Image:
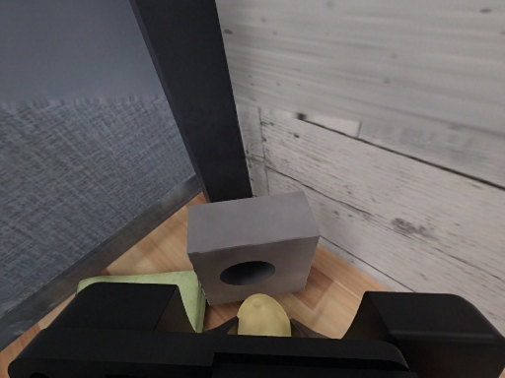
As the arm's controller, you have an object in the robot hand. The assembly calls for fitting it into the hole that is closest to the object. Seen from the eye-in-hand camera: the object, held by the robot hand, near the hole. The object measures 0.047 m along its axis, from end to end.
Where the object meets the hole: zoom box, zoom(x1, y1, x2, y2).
zoom(200, 230, 330, 360)
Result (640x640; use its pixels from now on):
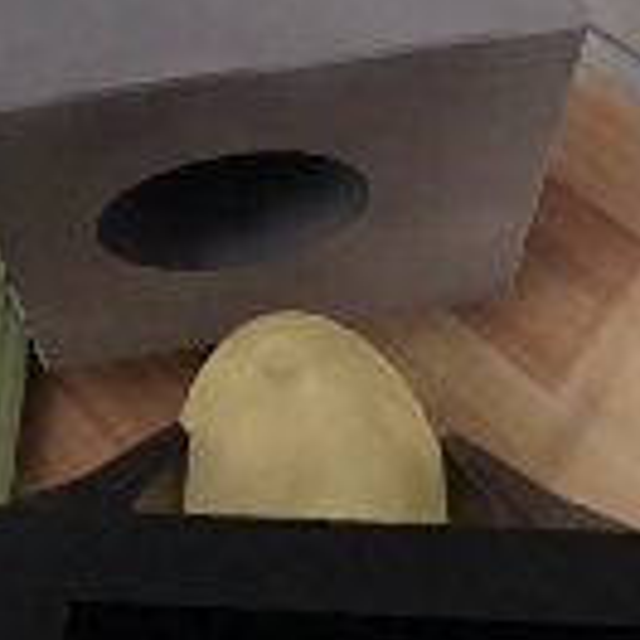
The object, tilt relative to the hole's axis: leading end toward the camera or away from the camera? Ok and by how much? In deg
toward, 9 deg
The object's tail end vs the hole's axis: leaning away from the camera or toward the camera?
away
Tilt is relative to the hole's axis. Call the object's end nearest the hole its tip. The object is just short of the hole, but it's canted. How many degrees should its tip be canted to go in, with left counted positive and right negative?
-3°
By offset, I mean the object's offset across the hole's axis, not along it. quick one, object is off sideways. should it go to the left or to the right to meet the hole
to the left
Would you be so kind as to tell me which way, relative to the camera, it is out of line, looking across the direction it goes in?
Away from the camera
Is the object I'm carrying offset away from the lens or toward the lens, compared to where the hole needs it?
It's offset away from the lens.
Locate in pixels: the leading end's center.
[270, 316]
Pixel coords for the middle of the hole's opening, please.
[234, 215]
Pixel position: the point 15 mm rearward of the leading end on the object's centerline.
[298, 446]
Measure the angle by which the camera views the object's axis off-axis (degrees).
79 deg
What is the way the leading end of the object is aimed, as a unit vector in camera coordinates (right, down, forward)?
[-0.21, -0.80, 0.55]
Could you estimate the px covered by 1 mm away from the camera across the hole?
3.4
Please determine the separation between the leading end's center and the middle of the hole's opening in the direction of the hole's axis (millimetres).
11.5 mm
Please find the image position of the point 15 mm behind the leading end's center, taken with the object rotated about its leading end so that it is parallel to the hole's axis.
[290, 443]
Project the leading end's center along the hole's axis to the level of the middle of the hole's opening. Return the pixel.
[257, 228]
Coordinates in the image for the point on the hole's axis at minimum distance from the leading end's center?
[247, 304]
